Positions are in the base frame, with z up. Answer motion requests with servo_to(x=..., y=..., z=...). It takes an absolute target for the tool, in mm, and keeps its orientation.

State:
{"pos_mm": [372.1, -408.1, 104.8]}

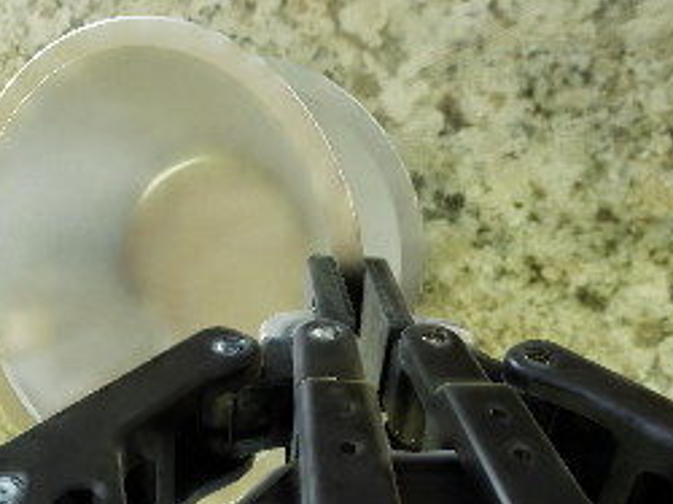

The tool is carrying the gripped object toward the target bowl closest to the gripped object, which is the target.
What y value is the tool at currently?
-408.1
